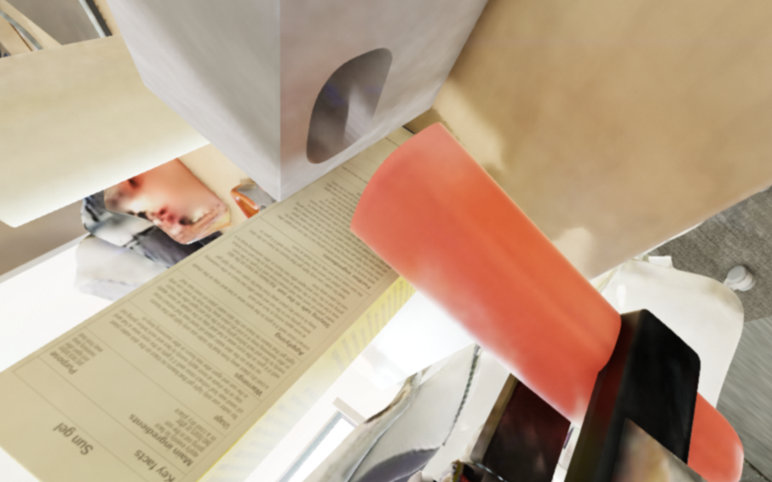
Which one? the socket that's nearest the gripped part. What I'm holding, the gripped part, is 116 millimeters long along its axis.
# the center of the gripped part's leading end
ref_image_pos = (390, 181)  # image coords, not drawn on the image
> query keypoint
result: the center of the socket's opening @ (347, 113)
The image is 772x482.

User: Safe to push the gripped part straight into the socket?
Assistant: No. Move the gripped part 5 mm up in the image and 9 mm away from the camera. Then guide it straight in.
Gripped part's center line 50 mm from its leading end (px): (537, 319)
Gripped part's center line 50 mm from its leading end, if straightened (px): (537, 320)
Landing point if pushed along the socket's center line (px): (319, 114)
